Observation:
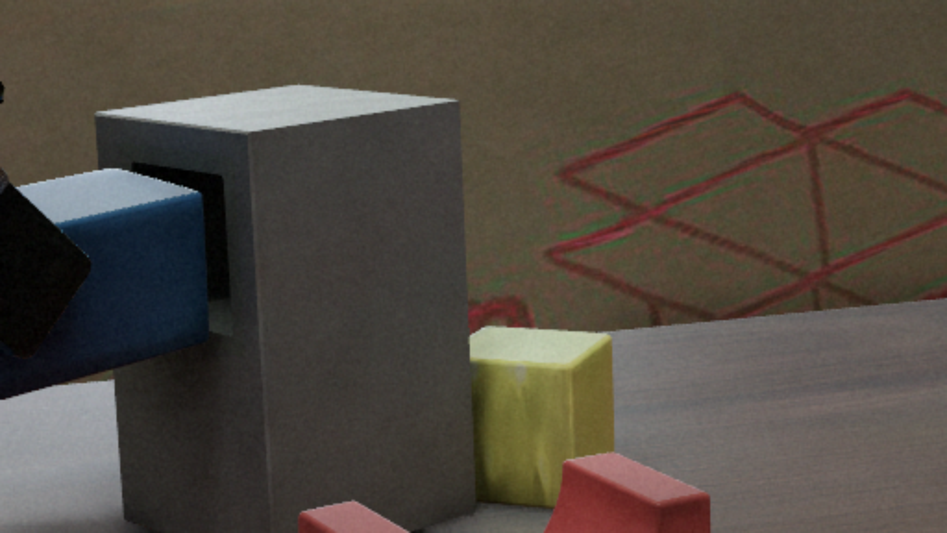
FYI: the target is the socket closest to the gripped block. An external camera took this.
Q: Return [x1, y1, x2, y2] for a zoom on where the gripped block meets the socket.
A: [0, 40, 360, 400]
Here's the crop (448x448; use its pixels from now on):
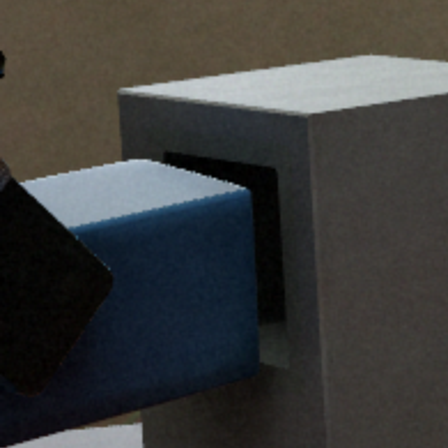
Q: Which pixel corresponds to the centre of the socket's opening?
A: (225, 258)
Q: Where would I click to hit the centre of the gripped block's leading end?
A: (202, 265)
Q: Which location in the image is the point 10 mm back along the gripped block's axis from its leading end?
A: (147, 278)
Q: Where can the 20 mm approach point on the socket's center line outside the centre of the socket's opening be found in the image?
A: (112, 279)
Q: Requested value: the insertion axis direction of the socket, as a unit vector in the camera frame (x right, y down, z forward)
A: [0.74, -0.16, 0.65]
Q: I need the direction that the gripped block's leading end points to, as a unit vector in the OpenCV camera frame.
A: [0.72, -0.20, 0.66]
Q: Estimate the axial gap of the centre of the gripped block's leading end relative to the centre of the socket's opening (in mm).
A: 4
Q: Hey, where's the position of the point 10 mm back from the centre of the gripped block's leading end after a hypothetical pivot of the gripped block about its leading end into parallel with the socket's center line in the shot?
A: (146, 275)
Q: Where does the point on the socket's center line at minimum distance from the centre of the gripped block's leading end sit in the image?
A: (203, 262)
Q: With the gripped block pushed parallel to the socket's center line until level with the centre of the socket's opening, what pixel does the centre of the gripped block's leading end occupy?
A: (224, 261)
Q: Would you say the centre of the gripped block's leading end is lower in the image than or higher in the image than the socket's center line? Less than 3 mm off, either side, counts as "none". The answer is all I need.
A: none
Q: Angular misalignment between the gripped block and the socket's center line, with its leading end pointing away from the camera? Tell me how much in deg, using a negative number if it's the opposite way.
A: 1
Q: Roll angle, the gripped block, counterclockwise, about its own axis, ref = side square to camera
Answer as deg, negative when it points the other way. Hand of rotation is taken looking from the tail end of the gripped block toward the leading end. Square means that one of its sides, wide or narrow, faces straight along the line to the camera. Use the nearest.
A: -19
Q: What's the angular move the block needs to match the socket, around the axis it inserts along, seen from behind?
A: 5 degrees counterclockwise
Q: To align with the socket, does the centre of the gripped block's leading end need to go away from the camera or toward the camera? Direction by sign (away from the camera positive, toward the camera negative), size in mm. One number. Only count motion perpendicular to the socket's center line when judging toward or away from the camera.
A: 0
